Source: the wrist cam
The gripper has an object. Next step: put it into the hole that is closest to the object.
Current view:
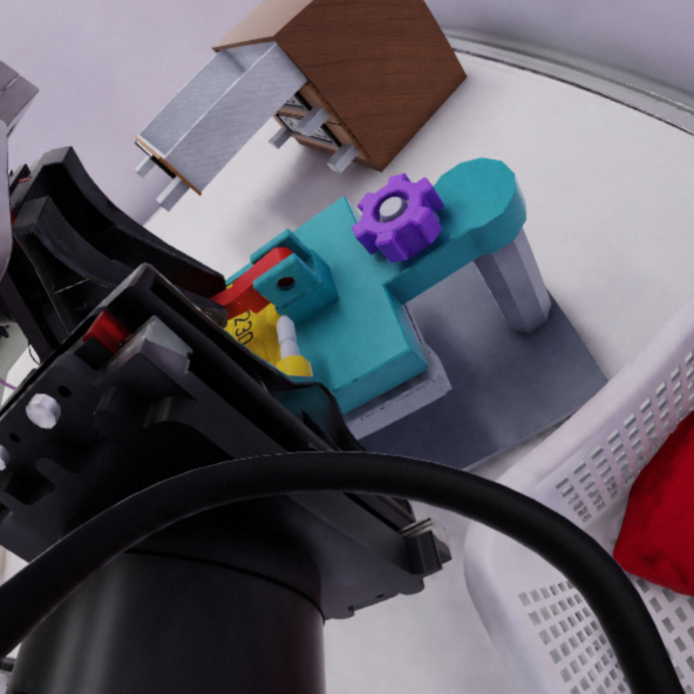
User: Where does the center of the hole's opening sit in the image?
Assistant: (286, 285)

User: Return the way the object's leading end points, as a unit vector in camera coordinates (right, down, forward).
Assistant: [-0.11, -0.55, 0.83]

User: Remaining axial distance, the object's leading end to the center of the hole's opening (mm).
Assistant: 18.9 mm

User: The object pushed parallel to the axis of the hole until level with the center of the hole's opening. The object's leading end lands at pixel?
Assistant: (279, 293)

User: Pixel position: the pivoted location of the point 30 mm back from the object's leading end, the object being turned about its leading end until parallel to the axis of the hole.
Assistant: (292, 367)

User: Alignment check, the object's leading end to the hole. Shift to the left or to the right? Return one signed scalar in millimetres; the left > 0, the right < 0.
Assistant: -4.3

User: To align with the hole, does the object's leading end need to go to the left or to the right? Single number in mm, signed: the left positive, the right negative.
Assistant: -4.3

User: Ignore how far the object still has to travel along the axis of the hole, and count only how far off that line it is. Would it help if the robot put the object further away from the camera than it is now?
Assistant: No

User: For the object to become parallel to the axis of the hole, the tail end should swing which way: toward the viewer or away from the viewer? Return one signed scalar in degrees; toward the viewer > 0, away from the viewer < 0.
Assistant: -8.8
